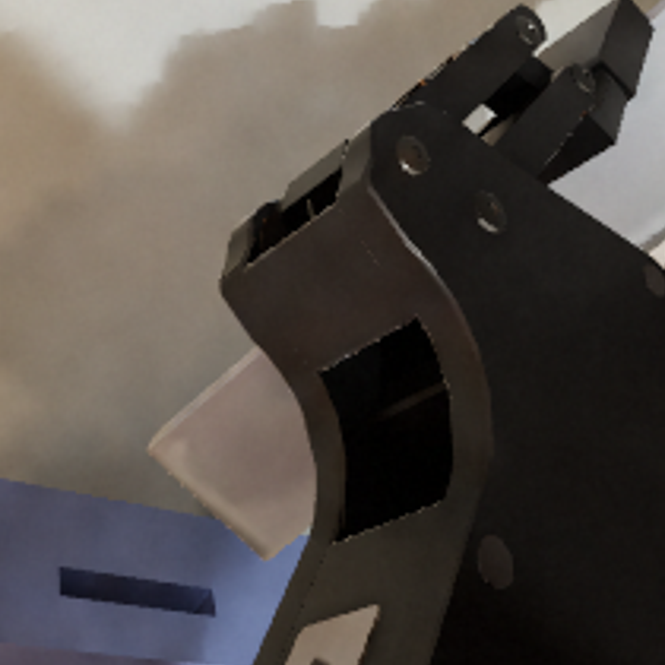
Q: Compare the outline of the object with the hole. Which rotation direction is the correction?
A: Counterclockwise
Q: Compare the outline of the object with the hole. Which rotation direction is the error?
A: Clockwise
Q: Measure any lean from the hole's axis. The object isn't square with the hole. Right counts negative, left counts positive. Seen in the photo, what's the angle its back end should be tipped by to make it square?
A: 13°
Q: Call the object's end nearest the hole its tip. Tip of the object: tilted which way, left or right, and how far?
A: 13° to the left
